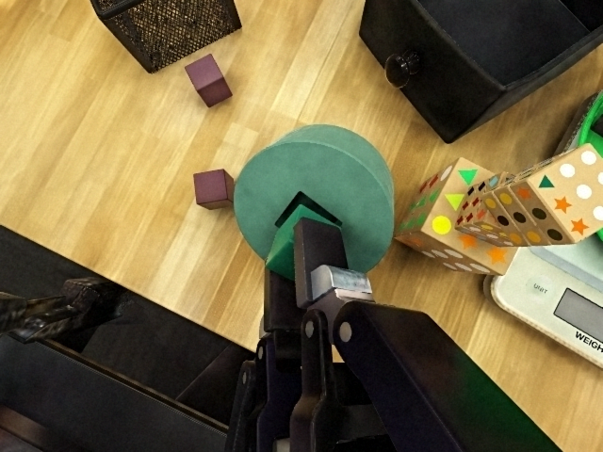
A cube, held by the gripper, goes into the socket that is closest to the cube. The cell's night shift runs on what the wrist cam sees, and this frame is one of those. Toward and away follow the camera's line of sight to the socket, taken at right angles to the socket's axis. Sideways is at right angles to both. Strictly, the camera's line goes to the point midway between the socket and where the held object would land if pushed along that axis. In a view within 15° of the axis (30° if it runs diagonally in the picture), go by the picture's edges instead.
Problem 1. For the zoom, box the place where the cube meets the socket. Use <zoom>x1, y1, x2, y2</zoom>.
<zoom>250, 150, 390, 290</zoom>
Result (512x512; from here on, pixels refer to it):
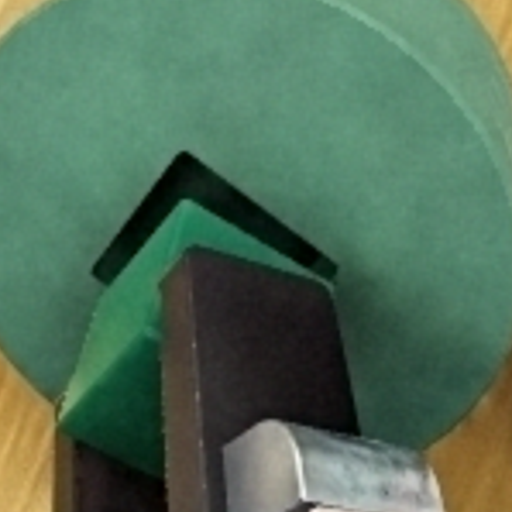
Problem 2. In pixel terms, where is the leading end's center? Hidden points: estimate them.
(213, 290)
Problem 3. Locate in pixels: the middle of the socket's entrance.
(208, 270)
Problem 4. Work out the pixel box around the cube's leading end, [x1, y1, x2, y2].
[98, 192, 338, 372]
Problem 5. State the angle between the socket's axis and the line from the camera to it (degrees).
36
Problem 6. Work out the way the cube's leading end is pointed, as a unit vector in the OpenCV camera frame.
[0.17, -0.68, 0.71]
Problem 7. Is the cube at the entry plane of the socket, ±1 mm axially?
no
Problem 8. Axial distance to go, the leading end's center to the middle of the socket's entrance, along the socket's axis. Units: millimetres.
7.4 mm
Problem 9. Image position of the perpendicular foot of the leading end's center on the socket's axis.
(194, 296)
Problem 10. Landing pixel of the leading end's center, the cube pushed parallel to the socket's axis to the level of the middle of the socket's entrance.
(227, 263)
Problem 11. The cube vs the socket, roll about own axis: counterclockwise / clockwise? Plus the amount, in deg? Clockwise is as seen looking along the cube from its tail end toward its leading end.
1° clockwise
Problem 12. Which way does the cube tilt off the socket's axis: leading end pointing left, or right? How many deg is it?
10° left
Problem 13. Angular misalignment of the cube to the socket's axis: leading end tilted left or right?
left
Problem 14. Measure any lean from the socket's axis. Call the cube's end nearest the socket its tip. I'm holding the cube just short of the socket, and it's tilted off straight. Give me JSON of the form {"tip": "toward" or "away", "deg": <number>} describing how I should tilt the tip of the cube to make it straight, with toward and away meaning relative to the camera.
{"tip": "away", "deg": 7}
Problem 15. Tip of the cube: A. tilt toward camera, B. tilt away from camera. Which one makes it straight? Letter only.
B
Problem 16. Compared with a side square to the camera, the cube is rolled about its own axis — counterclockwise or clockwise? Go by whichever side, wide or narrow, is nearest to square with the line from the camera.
clockwise
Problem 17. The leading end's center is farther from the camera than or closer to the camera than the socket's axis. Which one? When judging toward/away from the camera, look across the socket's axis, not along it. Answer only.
closer
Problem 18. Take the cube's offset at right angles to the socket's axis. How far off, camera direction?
2.7 mm too close to the camera.
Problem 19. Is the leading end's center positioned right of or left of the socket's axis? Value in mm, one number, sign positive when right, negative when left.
2.0
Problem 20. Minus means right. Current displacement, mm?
-2.0 mm
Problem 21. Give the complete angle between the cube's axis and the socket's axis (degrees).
12
